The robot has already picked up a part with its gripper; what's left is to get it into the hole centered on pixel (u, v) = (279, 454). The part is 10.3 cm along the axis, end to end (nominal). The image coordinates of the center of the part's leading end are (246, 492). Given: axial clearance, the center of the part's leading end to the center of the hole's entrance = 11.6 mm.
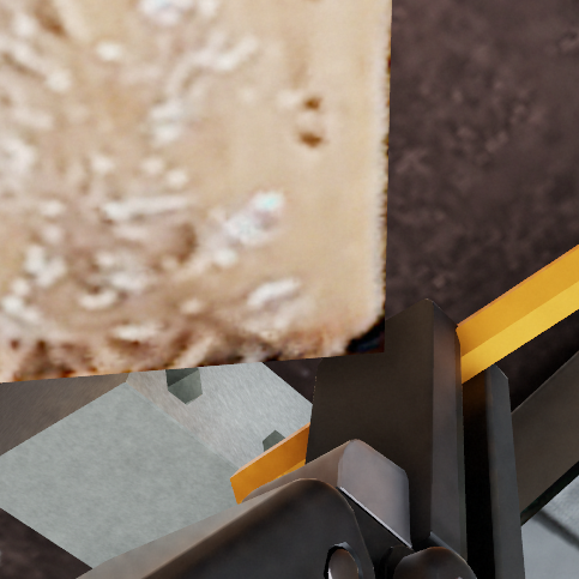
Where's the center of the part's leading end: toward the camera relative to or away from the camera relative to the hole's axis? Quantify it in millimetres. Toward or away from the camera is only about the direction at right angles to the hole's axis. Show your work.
Leading end at (246, 492), hole at (279, 454)
Gap along the axis ≈ 11.6 mm
Pushed straight in, it lands at (196, 515)
Its miss has a component of 99.2 px toward the camera
Scale that way ≈ 4.14 px/mm
Offset = 99.2 / 4.14 = 24.0 mm
Final answer: 24.0 mm toward
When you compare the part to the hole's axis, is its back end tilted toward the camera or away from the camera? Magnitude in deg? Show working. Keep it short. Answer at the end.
If it were straight, the part would be seen about 47° from end-on
It's seen about 59° from end-on
Its back end leans 59 - 47 = 12° away from the camera, so its leading end points toward the camera
Final answer: 12° away
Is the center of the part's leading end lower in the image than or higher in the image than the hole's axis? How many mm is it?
3.2 mm lower
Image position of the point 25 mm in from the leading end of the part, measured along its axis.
(374, 409)
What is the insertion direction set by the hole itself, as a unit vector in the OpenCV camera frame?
[-0.74, 0.50, 0.45]
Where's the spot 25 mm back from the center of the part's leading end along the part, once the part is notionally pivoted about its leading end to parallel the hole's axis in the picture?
(368, 435)
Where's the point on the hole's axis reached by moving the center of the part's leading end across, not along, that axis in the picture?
(325, 432)
